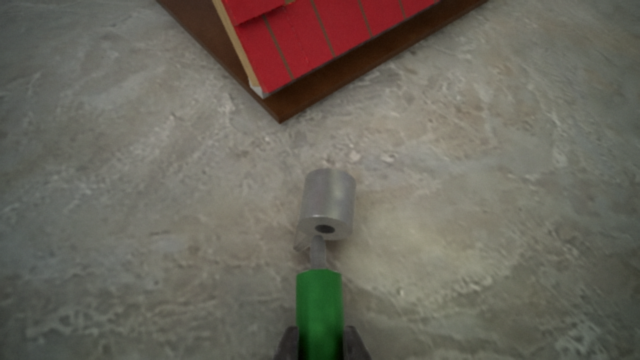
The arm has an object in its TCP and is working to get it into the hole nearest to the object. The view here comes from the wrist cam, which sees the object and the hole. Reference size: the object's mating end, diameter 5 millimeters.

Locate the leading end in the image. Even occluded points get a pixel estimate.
(317, 236)
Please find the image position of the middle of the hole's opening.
(324, 229)
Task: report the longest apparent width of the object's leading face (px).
12 px
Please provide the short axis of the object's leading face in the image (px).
5 px
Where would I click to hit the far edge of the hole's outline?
(324, 233)
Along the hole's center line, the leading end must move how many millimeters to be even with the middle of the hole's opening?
2.7 mm
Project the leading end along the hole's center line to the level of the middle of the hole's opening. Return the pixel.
(318, 228)
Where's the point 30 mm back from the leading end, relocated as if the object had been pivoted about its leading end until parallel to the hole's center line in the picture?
(305, 332)
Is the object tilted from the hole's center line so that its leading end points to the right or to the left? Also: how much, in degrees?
Left, 8 deg
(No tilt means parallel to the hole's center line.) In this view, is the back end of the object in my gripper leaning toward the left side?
No
